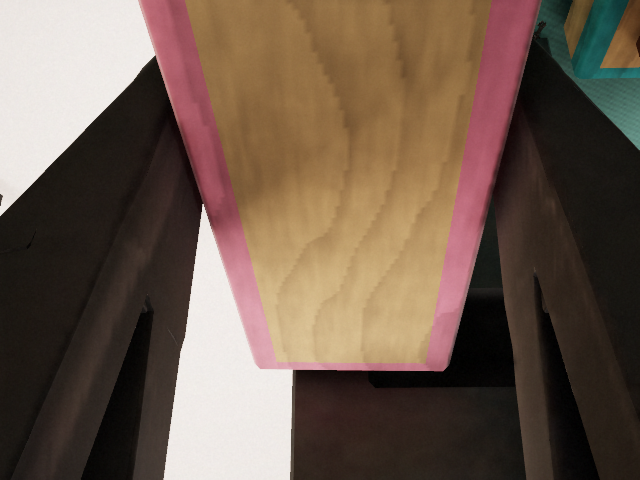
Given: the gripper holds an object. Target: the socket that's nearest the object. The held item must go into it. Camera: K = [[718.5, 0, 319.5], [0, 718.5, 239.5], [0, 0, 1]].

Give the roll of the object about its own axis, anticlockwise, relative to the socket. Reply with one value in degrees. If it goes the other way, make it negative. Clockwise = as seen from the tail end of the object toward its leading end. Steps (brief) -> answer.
Across its leading end, its midline runs from (258, 327) to (445, 329)
Matched to the socket, that would run from (258, 330) to (445, 326)
So it's rolled about 2° clockwise
So: -2
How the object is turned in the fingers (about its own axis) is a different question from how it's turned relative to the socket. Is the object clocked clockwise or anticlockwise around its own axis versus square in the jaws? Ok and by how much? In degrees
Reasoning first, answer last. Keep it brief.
Across its leading end, its midline runs from (258, 327) to (445, 329)
Square in the fingers, that would run from (258, 328) to (445, 328)
So it's rolled about 1° clockwise
So: 1° clockwise
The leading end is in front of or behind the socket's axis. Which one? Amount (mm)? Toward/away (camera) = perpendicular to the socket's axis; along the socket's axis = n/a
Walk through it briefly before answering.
Leading end at (351, 328), socket at (465, 335)
Gap along the axis ≈ 4.7 mm
Pushed straight in, it lands at (351, 339)
Its miss has a component of 26.2 px toward the viewer
Scale that way ≈ 5.35 px/mm
Offset = 26.2 / 5.35 = 4.9 mm
So: 4.9 mm in front
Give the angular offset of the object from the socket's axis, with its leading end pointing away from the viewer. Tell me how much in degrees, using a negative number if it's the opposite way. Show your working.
If it were straight, the object would be seen about 23° from end-on
It's seen about 26° from end-on
Its tail end leans 26 - 23 = 3° away from the viewer, so its leading end points toward the viewer
So: -3
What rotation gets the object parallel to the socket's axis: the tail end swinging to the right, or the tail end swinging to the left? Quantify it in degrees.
2° right
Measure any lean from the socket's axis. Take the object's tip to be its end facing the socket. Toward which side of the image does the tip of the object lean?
Right
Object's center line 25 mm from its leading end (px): (348, 249)
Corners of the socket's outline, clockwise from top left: (365, 289), (556, 286), (573, 386), (368, 387)
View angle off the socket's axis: 24°
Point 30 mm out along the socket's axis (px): (496, 252)
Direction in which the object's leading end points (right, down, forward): [0.05, 0.54, 0.84]
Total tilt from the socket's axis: 3°
